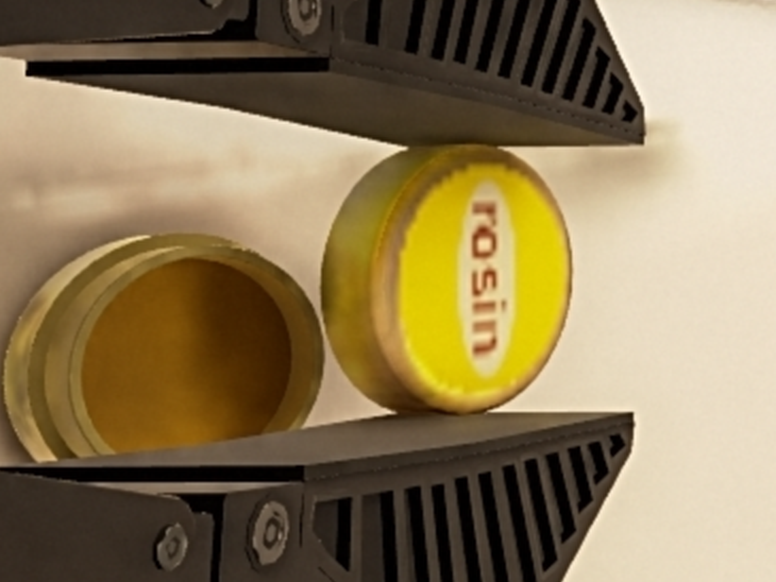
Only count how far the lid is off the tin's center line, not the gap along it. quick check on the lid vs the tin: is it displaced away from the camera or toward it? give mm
away from the camera, 16.0 mm

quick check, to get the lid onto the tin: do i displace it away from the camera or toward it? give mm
toward the camera, 16.0 mm

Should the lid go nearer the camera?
Yes

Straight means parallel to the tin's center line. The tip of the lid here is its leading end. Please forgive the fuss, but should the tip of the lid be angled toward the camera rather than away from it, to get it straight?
No

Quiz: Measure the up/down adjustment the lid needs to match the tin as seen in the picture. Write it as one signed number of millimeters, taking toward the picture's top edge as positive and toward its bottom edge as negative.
-9.0 mm
